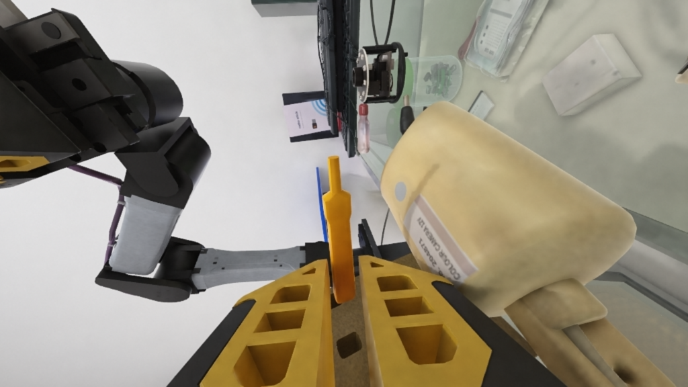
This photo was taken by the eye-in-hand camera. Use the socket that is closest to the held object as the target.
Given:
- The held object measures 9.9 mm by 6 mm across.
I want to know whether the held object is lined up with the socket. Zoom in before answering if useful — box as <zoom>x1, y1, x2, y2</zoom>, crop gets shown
<zoom>250, 197, 440, 387</zoom>
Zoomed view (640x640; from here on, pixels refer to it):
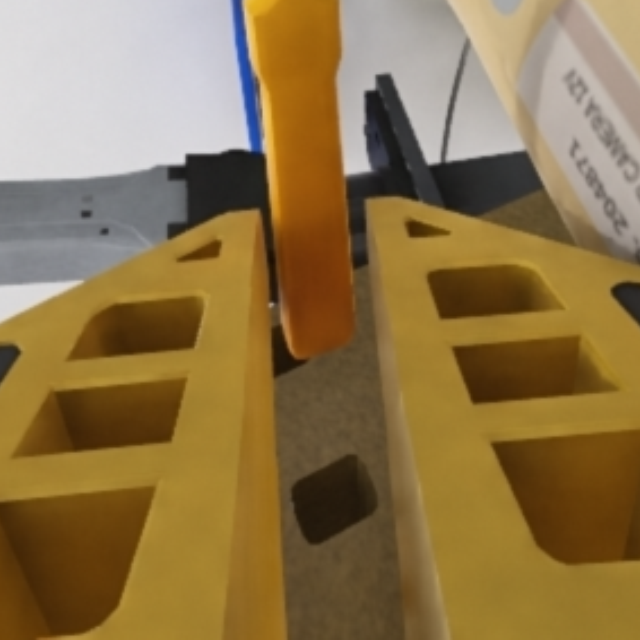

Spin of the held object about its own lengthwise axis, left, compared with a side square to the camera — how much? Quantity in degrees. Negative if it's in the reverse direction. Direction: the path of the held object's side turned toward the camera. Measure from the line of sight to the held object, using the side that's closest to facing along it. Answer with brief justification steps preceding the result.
Across its leading end, its midline runs from (287, 346) to (351, 326)
Square to the camera, that would run from (286, 340) to (353, 332)
So it's rolled about 13° right
=> -13

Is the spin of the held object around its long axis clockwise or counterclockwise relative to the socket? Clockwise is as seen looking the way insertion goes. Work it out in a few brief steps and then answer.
Across its leading end, its midline runs from (287, 346) to (351, 326)
Matched to the socket, that would run from (289, 350) to (349, 323)
So it's rolled about 7° clockwise
=> clockwise

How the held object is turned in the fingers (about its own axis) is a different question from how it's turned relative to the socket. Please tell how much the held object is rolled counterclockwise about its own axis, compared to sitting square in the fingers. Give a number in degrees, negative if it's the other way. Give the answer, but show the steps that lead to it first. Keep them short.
Across its leading end, its midline runs from (287, 346) to (351, 326)
Square in the fingers, that would run from (286, 339) to (353, 333)
So it's rolled about 14° counterclockwise
=> 14

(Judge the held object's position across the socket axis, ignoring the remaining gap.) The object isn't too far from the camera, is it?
Yes, it is.

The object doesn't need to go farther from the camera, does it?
No, it doesn't.

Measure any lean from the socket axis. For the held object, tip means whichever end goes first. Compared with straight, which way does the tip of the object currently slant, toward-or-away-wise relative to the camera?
Toward the camera

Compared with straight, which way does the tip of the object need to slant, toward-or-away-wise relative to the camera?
Away from the camera

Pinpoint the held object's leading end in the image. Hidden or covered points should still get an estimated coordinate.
(319, 336)

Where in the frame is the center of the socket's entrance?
(334, 497)

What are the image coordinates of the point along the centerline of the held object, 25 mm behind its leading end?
(308, 209)

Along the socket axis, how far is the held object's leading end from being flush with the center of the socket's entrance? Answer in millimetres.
34.5 mm

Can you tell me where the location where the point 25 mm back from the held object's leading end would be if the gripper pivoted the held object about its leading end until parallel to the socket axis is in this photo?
(309, 218)

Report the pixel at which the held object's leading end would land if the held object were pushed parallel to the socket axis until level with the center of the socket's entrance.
(330, 453)

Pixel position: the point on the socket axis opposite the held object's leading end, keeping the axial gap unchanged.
(324, 382)
